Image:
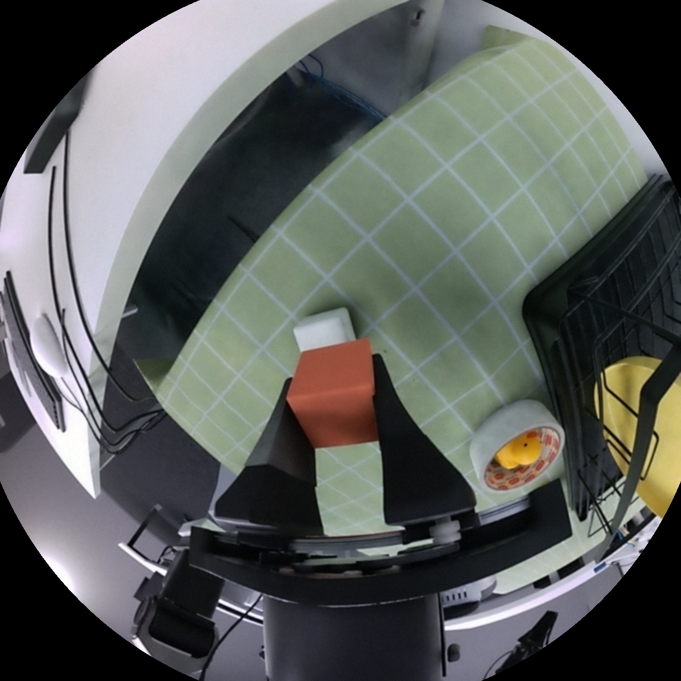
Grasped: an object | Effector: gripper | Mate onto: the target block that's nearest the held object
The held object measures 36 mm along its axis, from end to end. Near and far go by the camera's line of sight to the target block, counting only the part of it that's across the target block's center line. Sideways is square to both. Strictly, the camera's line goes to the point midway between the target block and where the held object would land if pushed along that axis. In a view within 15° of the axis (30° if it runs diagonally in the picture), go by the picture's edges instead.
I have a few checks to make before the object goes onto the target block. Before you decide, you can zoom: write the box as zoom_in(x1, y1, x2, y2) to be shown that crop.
zoom_in(230, 240, 420, 430)
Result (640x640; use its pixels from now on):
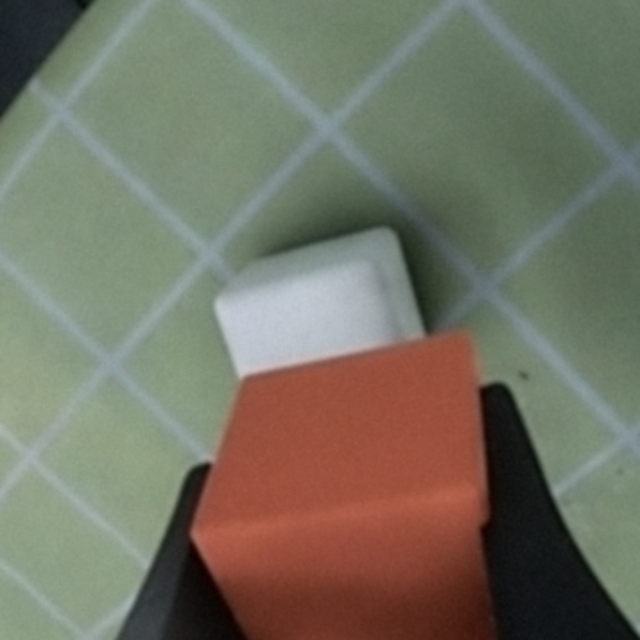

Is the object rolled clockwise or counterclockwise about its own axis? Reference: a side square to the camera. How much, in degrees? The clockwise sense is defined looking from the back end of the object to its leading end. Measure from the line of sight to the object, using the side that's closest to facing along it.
counterclockwise, 18 deg

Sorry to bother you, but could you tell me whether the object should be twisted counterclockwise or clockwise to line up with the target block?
Counterclockwise

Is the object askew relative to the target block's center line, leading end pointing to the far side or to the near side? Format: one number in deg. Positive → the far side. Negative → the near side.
-7

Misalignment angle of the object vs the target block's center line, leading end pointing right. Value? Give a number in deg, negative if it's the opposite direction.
-8

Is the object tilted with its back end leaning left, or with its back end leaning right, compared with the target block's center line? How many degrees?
right, 8 deg

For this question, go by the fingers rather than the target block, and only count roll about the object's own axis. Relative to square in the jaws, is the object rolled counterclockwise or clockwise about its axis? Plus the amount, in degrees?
clockwise, 6 deg

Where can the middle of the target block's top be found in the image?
(315, 357)

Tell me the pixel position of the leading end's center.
(383, 443)

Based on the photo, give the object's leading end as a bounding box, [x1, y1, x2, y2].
[240, 324, 512, 539]

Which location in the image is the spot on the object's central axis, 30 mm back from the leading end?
(372, 581)

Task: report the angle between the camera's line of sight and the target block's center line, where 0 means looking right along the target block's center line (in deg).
25 deg

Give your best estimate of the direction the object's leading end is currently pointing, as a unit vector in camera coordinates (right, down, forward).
[0.05, -0.50, 0.86]

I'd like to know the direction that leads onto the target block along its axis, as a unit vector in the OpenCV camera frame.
[0.14, -0.34, 0.93]

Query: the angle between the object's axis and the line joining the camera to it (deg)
37 deg

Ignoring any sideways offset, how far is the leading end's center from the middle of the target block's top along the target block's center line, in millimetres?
28 mm

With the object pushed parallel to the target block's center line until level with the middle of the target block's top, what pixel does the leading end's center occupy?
(402, 374)
